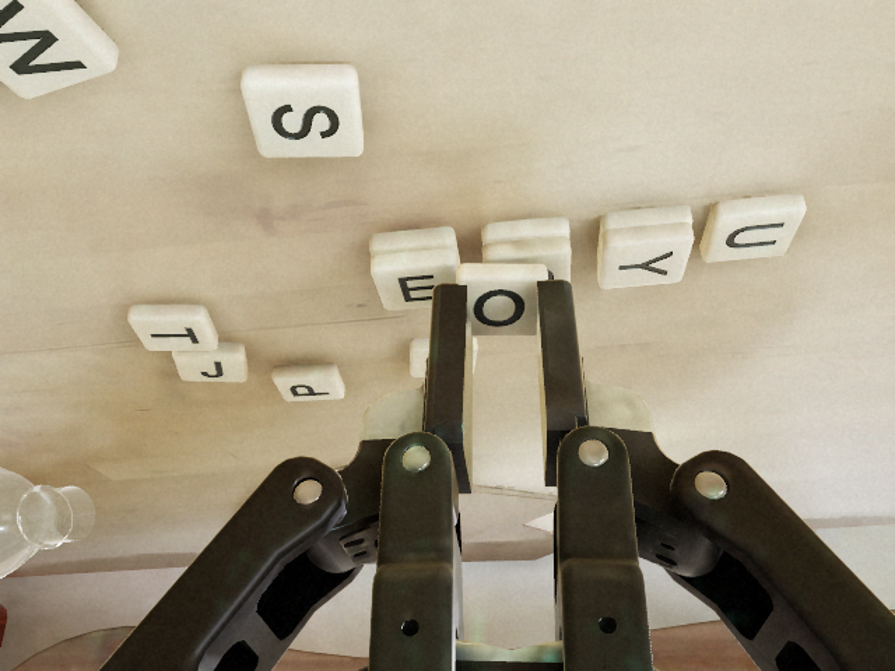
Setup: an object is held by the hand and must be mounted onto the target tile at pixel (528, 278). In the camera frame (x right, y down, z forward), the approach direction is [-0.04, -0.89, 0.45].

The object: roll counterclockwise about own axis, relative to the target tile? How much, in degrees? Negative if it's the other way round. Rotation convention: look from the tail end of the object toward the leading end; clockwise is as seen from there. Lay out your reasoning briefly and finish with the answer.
Across its leading end, its midline runs from (455, 293) to (542, 294)
Matched to the target tile, that would run from (455, 298) to (543, 290)
So it's rolled about 8° clockwise
Answer: -8
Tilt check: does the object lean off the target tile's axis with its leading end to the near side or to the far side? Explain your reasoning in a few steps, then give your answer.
If it were straight, the object would be seen about 61° from end-on
It's seen about 47° from end-on
Its tail end leans 61 - 47 = 14° to the near side, so its leading end points to the far side
Answer: Far side
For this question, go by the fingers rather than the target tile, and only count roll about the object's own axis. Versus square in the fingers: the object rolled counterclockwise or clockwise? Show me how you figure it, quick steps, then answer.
Across its leading end, its midline runs from (455, 293) to (542, 294)
Square in the fingers, that would run from (455, 296) to (543, 291)
So it's rolled about 6° clockwise
Answer: Clockwise
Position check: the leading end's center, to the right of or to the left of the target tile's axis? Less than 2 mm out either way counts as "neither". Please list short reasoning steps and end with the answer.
Leading end at (499, 294), target tile at (528, 278)
Gap along the axis ≈ 5.2 mm
Pushed straight on, it lands at (497, 273)
Its miss has a component of 30.1 px left
Scale that way ≈ 4.53 px/mm
Offset = 30.1 / 4.53 = 6.6 mm
Answer: Left
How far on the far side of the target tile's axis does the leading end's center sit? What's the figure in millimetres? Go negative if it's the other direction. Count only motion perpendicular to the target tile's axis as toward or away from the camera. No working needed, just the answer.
-3.6
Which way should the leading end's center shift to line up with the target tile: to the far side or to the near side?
Far side
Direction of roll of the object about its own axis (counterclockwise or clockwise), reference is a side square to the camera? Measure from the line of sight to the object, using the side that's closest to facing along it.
Clockwise
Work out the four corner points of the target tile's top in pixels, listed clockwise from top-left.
(482, 260), (572, 251), (570, 295), (488, 303)
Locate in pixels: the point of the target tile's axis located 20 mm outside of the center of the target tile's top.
(536, 360)
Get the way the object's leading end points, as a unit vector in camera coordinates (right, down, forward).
[-0.01, -0.76, 0.64]
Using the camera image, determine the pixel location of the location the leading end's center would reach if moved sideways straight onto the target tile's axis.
(530, 299)
